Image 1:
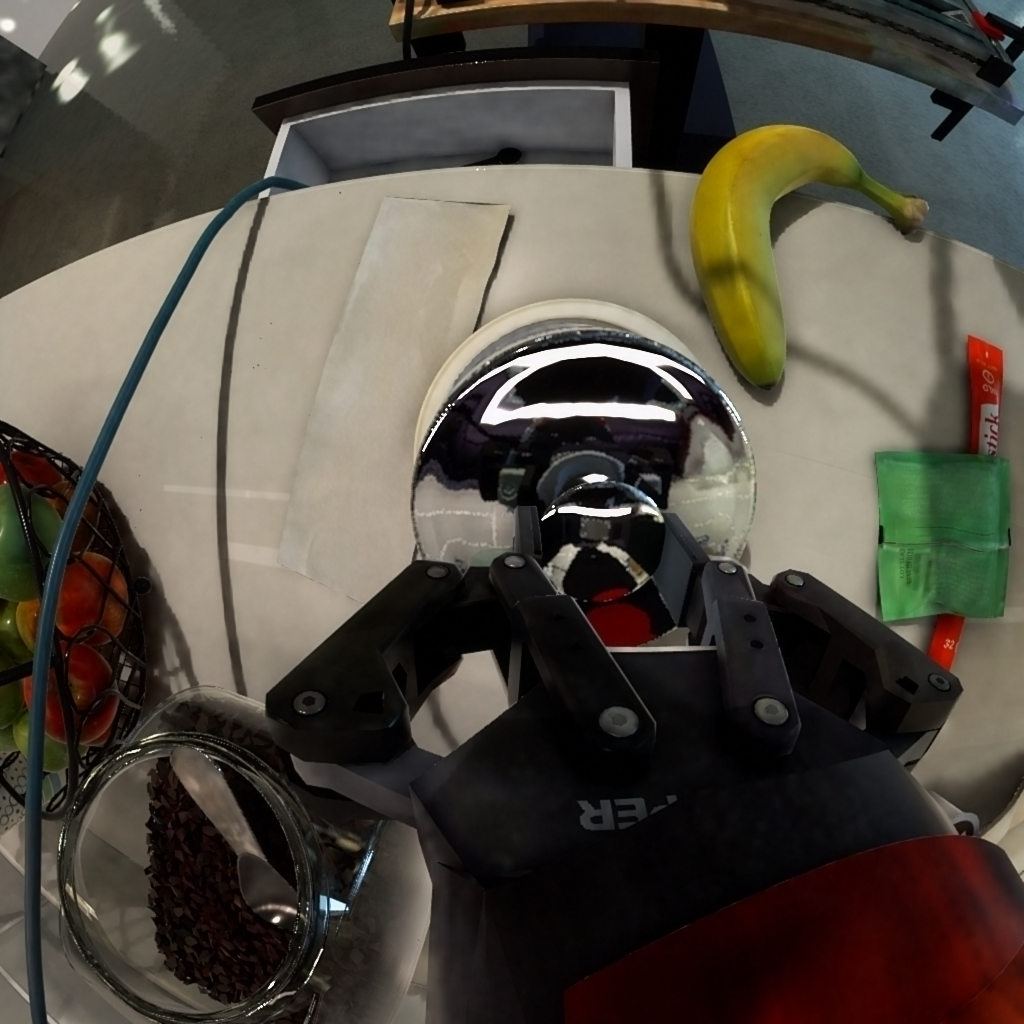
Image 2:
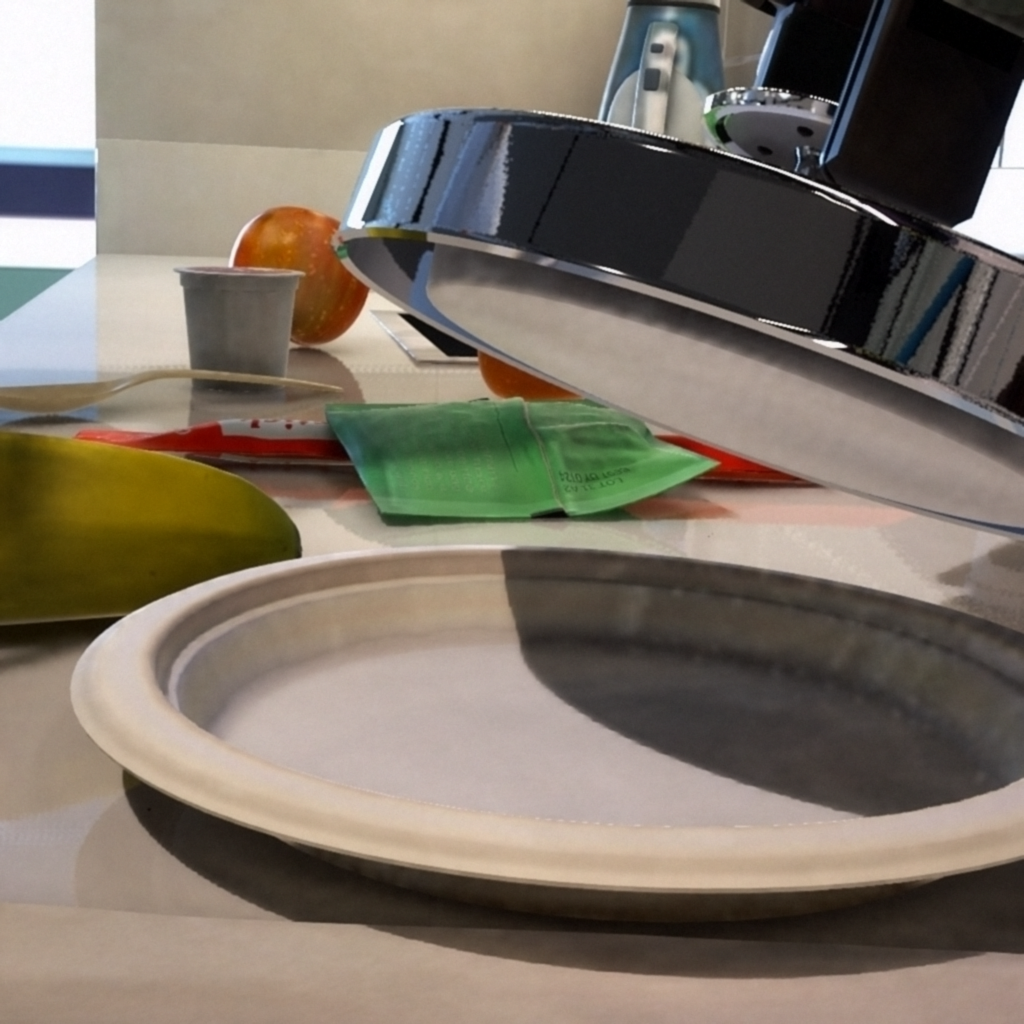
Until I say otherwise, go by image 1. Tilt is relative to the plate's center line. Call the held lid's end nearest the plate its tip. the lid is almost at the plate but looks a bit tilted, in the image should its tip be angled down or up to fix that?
its tip should be angled down.
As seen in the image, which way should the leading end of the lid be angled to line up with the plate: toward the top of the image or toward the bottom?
bottom
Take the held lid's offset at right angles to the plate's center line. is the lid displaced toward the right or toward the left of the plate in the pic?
toward the right
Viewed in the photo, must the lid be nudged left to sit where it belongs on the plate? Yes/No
Yes
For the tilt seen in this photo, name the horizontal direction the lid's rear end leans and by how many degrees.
Right, 8°
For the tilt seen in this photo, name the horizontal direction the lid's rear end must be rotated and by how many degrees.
Left, 8°
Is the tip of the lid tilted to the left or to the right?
The tip is tilted to the left.
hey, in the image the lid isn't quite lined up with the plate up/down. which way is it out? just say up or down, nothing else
down
